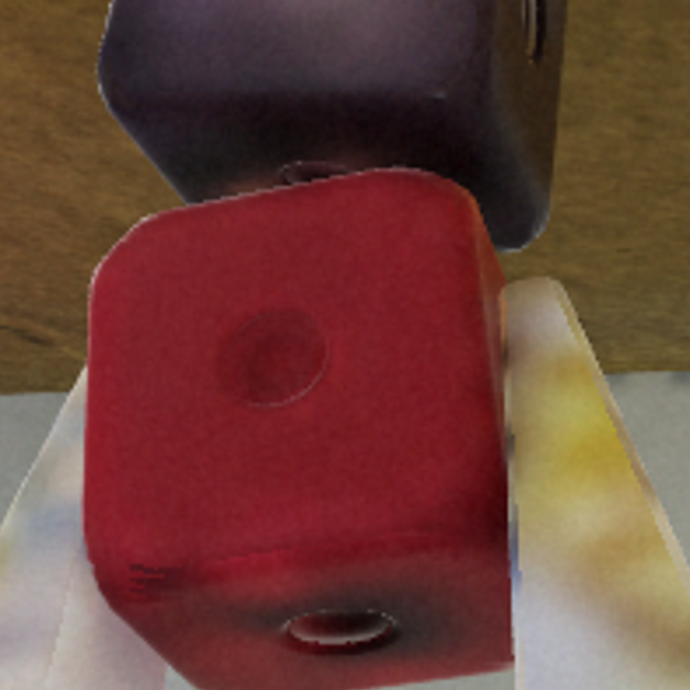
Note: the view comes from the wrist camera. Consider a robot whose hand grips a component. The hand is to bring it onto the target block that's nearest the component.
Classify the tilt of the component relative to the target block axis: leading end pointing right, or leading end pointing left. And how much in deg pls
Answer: Left, 10°
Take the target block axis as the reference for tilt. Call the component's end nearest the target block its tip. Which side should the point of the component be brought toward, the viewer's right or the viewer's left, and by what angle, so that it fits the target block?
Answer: The viewer's right, 10°
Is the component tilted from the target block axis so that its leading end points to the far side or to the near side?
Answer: Far side
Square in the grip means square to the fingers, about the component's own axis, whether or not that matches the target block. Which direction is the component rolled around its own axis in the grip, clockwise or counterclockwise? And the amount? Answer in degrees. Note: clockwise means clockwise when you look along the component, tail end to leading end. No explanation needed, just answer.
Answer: Clockwise, 1°
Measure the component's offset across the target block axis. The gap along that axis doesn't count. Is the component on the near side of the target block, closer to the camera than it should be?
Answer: No
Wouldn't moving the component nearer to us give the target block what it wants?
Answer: Yes
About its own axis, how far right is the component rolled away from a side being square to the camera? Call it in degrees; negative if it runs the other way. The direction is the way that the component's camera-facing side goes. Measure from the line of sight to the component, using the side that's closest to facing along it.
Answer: -14
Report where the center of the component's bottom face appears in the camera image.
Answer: (318, 273)
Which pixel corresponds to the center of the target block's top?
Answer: (328, 188)
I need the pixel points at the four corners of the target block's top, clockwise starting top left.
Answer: (92, 108), (468, 102), (542, 261), (219, 256)
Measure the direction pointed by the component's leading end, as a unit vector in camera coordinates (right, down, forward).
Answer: [-0.04, -0.78, 0.63]
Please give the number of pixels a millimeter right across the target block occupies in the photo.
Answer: 10.9
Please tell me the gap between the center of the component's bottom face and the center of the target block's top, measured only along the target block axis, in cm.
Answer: 0.75 cm
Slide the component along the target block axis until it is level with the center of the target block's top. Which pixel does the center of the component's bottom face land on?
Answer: (329, 197)
